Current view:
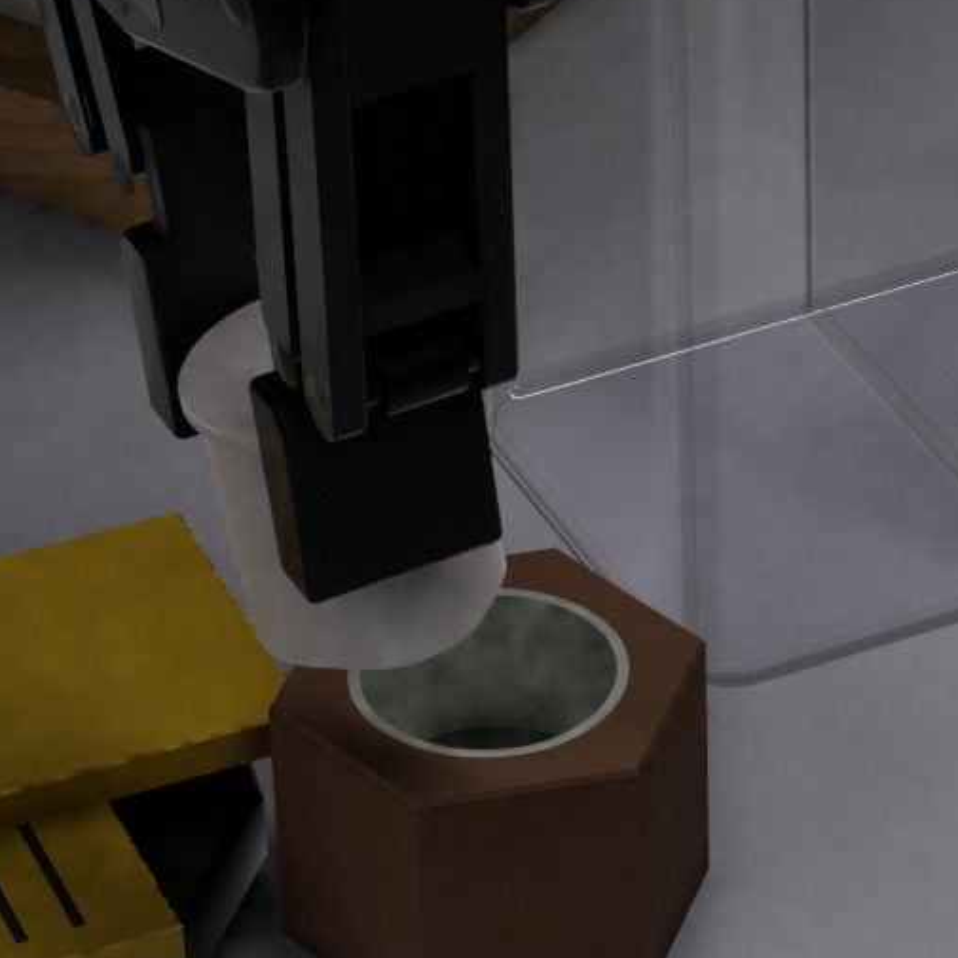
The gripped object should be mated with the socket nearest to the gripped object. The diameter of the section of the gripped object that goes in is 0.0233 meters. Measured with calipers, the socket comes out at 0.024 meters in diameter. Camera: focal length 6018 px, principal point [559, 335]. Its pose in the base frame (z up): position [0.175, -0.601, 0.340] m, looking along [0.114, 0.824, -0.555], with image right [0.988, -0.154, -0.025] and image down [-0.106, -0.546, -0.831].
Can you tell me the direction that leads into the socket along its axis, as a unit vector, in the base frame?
[0.00, 0.00, -1.00]
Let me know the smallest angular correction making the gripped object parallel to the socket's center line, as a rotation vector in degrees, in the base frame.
[3, 9, 0]
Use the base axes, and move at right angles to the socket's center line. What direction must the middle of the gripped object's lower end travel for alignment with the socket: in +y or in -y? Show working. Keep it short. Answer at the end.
Move right ≈ 9.5 mm, along [0.99, -0.11, 0.00]
Move away from the camera ≈ 11.1 mm, along [0.11, 0.99, 0.00]
y: 9.5 × -0.11 + 11.1 × 0.99 = 9.9 mm
=> +y
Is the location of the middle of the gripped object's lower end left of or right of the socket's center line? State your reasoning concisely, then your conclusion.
Bottom at [380, 595], socket at [488, 671]
Gap along the axis ≈ 17.3 mm
Pushed straight in, it lands at [388, 748]
Its miss has a component of 103.4 px left
Scale that way ≈ 10.85 px/mm
Offset = 103.4 / 10.85 = 9.5 mm
=> left
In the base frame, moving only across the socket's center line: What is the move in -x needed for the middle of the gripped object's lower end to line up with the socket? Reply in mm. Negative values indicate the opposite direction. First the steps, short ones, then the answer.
Move right ≈ 9.5 mm, along [0.99, -0.11, 0.00]
Move away from the camera ≈ 11.1 mm, along [0.11, 0.99, 0.00]
x: 9.5 × 0.99 + 11.1 × 0.11 = 10.6 mm
=> -10.6
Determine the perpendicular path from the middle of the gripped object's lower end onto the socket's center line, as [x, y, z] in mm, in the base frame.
[10.7, 10.0, 0.0]
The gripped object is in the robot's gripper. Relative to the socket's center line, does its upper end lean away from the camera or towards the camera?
away
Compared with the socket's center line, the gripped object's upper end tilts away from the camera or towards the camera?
away
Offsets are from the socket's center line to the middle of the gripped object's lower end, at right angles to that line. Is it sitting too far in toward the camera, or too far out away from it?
Too far in toward the camera
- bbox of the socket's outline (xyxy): [360, 594, 616, 749]
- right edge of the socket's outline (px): [617, 665]
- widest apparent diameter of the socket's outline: 257 px
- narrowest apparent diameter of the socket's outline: 154 px
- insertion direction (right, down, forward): [0.02, 0.83, 0.56]
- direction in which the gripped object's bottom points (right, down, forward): [0.18, 0.83, 0.53]
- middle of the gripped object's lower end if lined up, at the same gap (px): [482, 519]
